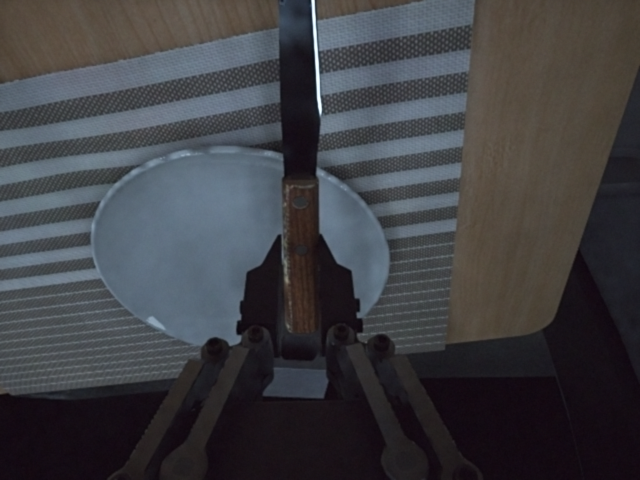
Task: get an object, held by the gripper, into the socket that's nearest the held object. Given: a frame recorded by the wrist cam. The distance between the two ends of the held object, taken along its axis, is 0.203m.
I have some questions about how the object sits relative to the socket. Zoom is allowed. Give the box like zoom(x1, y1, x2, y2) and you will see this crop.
zoom(230, 240, 400, 410)
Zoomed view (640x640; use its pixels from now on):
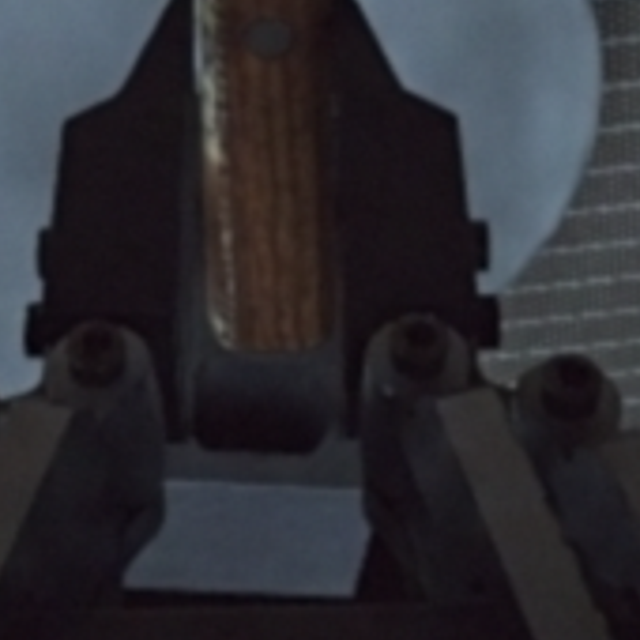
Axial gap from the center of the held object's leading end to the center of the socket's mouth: 27 mm
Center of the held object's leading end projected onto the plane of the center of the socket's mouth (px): x=255, y=424
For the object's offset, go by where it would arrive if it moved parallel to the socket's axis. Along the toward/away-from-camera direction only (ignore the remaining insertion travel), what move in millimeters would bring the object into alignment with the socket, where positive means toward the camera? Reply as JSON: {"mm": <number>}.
{"mm": -3}
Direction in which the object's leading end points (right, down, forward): [-0.02, 0.75, 0.66]
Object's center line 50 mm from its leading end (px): x=270, y=85
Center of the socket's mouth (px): x=257, y=406
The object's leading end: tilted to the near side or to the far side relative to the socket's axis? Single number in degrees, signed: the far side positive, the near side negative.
-1
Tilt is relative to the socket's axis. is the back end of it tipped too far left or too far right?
left
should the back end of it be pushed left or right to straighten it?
right
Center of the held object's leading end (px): x=274, y=325
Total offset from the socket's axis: 3 mm
